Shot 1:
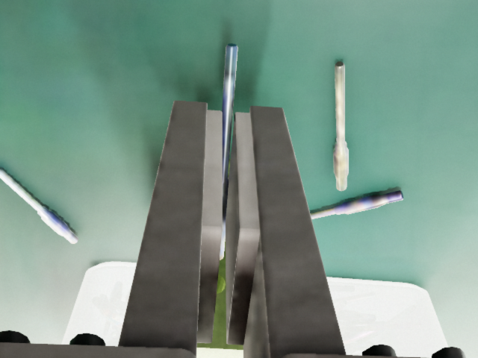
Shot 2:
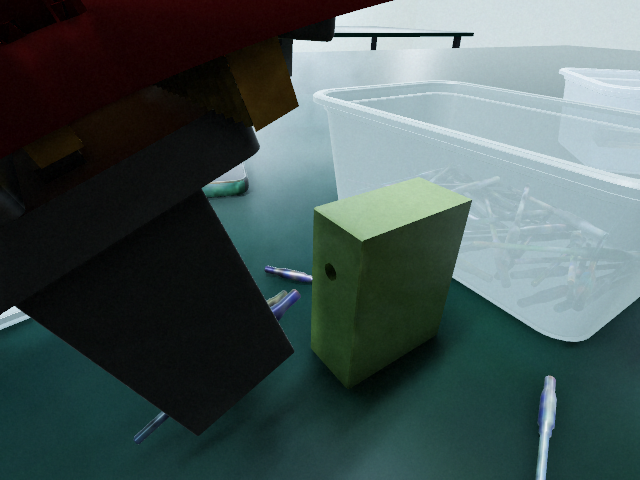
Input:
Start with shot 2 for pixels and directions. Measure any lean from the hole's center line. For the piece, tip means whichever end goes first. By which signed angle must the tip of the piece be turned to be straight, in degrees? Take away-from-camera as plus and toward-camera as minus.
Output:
+16°

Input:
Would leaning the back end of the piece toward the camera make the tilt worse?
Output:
No

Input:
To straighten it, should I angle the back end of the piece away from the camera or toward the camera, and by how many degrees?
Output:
Toward the camera, 16 degrees

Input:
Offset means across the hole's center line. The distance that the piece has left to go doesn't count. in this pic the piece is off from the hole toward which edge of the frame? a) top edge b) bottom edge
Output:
b

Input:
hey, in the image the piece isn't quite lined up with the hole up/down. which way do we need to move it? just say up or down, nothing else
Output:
up

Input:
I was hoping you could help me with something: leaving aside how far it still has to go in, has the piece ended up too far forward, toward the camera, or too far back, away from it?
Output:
back

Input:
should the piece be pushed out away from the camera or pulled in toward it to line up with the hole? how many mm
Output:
pulled in toward the camera, 0.9 mm

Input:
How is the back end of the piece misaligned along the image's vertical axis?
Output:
Tilted down

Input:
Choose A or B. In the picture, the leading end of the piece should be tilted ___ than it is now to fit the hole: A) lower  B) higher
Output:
A

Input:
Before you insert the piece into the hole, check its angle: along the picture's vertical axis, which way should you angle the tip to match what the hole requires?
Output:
Down
